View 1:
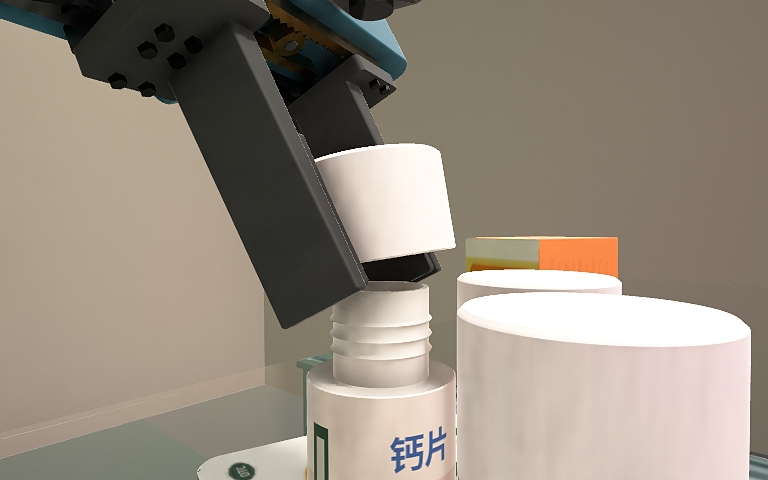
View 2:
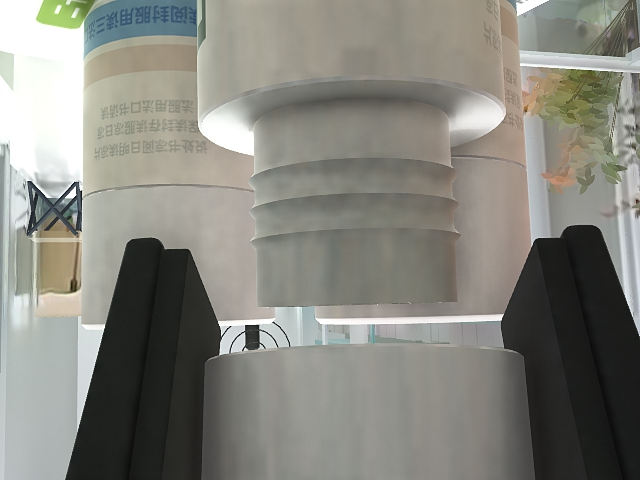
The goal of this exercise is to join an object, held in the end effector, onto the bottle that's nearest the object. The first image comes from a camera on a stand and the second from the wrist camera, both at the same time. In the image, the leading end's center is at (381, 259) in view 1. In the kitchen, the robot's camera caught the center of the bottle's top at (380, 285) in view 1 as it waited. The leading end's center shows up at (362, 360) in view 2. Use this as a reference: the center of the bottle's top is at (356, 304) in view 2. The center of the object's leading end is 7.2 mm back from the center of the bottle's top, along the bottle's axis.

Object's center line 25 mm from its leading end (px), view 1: (367, 169)
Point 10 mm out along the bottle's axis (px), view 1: (380, 249)
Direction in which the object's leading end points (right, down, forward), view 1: [0.16, 0.99, -0.04]
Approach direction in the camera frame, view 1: [0.01, 1.00, 0.02]
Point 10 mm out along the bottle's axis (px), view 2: (359, 382)
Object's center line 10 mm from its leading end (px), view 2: (364, 441)
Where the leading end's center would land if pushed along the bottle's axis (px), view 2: (360, 304)
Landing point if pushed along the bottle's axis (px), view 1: (382, 285)

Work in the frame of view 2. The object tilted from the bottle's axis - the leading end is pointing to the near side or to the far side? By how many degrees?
Far side, 9.4 degrees

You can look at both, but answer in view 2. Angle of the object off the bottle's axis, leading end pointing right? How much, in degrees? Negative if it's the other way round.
0.4

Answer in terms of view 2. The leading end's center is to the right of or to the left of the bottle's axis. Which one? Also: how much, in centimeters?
0.0 cm
